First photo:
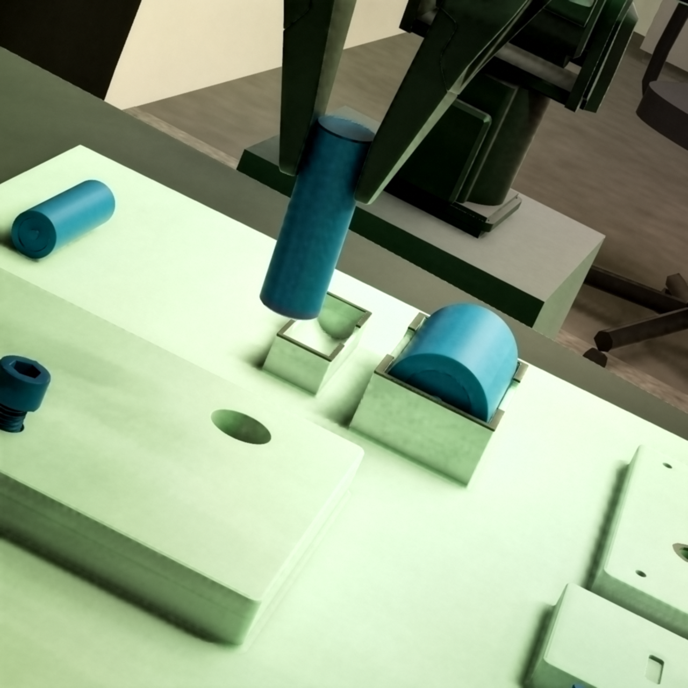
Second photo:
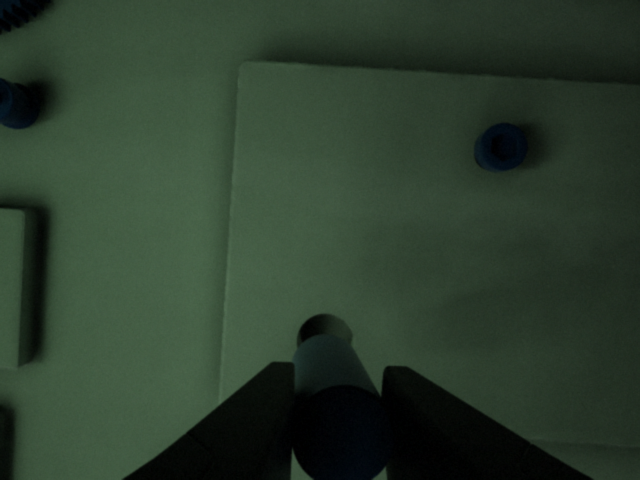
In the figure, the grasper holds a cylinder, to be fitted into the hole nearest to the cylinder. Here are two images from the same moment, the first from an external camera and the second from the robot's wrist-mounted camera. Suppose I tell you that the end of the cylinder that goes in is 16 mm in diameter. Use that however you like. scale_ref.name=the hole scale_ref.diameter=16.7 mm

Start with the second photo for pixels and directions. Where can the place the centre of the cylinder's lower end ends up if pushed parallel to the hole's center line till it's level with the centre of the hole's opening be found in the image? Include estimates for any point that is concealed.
[328, 335]
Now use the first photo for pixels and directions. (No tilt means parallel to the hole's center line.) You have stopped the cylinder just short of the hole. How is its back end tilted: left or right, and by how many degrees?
Left, 5°
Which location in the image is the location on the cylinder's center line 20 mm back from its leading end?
[312, 235]
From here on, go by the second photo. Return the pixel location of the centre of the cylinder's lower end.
[325, 367]
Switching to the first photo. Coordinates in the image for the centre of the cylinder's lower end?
[289, 306]
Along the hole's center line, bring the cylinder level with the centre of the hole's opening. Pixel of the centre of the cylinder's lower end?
[236, 427]
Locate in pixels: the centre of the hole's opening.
[241, 426]
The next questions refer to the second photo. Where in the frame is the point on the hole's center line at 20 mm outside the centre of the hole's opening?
[323, 358]
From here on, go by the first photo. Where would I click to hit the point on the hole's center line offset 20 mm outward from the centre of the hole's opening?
[269, 361]
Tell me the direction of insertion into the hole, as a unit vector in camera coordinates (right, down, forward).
[-0.38, 0.86, 0.35]
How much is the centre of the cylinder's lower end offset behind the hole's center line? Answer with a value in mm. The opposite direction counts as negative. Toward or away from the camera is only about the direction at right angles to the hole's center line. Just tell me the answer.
-1.9
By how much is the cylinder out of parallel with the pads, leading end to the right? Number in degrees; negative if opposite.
0
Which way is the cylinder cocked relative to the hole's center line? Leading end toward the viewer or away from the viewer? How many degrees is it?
2 degrees away
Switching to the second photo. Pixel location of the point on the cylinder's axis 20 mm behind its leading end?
[330, 388]
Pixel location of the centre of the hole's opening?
[325, 341]
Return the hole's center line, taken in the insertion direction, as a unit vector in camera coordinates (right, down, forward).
[0.03, -0.05, 1.00]
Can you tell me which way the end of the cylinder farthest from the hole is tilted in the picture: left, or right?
Right
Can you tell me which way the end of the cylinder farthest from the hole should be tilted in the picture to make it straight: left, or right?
Left
